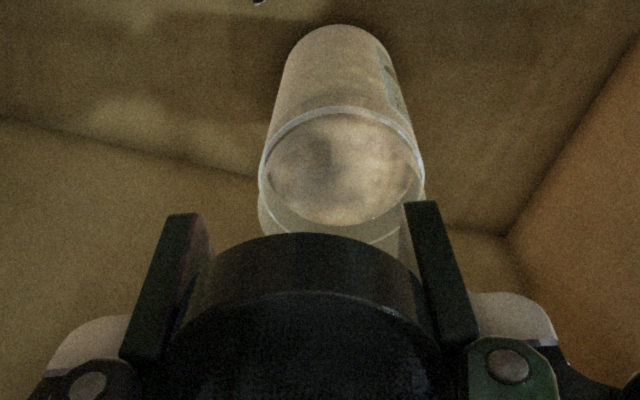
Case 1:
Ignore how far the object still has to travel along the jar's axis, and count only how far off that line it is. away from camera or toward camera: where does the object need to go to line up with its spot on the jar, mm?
toward camera, 2 mm
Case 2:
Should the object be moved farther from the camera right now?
No
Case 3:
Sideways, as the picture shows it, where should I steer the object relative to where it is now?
Further right
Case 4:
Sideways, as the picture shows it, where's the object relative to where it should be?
Too far left
